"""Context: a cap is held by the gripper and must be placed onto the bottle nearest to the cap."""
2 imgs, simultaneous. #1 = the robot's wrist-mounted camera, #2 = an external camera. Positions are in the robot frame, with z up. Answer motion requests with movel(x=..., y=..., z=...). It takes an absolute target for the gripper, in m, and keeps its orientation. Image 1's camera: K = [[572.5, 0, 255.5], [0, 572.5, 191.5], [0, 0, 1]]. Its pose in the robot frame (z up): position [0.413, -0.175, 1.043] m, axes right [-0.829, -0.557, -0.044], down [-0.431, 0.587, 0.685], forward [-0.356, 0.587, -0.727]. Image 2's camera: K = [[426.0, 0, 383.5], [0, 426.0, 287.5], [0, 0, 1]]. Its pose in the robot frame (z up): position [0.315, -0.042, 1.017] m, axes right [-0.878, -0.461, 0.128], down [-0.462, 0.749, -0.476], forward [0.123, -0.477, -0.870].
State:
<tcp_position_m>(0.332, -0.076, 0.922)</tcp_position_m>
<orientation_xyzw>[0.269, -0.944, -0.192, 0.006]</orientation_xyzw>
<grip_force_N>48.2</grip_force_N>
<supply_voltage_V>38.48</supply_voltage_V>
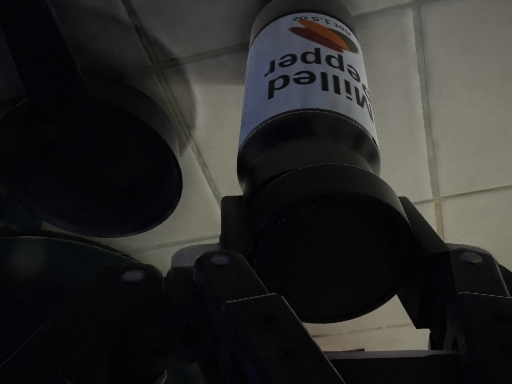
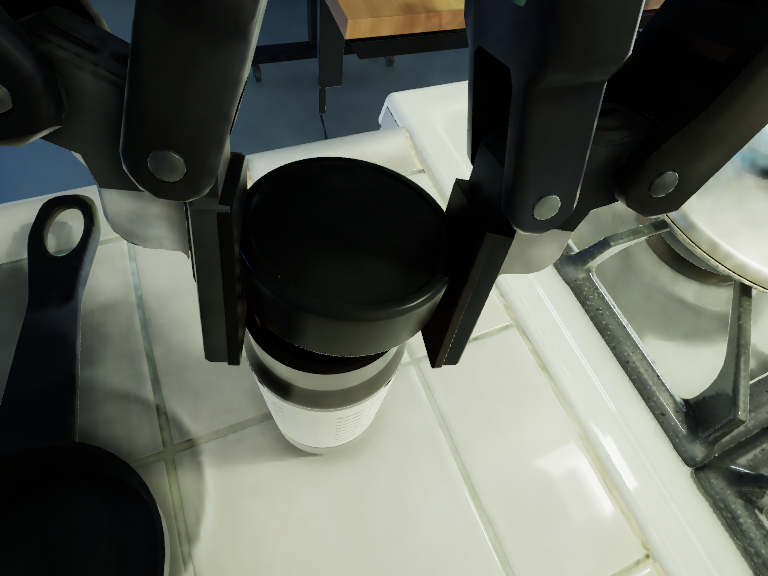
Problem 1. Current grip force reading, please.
48.2 N
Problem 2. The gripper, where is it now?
(0.332, -0.076, 0.922)
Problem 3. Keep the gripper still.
movel(x=0.332, y=-0.076, z=0.922)
